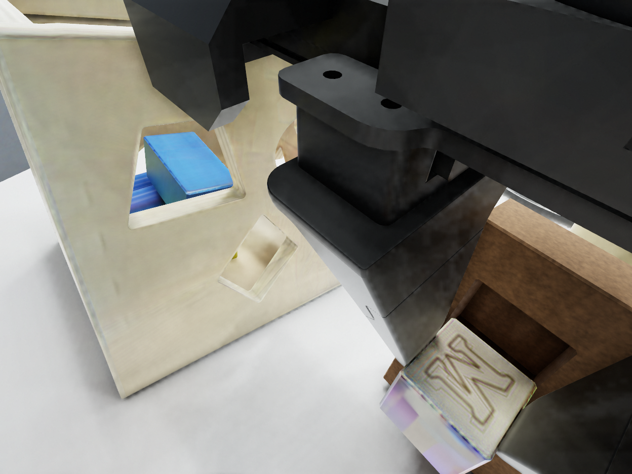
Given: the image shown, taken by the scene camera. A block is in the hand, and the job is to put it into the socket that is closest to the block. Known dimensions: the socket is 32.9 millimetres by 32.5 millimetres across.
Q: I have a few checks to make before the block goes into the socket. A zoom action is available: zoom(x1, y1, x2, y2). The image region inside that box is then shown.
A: zoom(342, 184, 632, 474)
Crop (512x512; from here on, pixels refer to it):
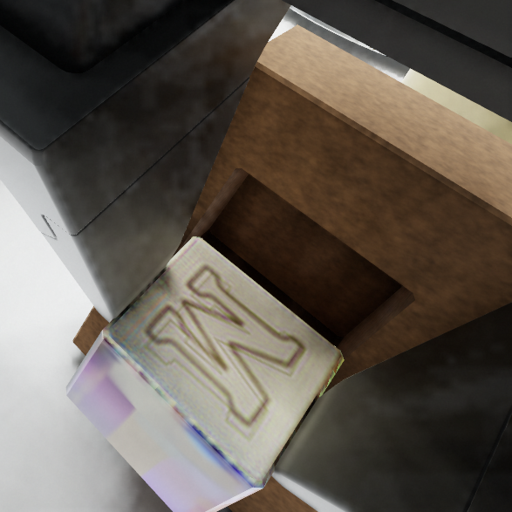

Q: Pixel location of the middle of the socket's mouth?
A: [273, 279]

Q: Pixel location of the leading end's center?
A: [234, 322]

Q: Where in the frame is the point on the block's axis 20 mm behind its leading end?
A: [176, 393]

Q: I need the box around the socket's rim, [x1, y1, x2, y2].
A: [167, 165, 419, 389]

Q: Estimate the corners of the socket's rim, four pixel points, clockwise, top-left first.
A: [237, 165], [419, 297], [307, 389], [167, 266]

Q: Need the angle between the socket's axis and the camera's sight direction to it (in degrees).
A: 41

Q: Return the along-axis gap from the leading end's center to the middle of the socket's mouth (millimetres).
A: 5.5

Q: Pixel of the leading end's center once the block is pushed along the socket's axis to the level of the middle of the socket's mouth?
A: [247, 308]

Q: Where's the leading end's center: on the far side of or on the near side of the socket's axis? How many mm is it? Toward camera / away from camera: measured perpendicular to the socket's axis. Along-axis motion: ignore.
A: 10.2 mm to the far side

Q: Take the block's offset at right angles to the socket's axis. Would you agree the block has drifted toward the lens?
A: No

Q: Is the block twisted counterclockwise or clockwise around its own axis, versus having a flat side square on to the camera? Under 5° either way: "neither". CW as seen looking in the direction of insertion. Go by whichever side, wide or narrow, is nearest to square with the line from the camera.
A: neither

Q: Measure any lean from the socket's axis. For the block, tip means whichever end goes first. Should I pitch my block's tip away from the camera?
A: Yes.

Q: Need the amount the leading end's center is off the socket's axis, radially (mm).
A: 10.2
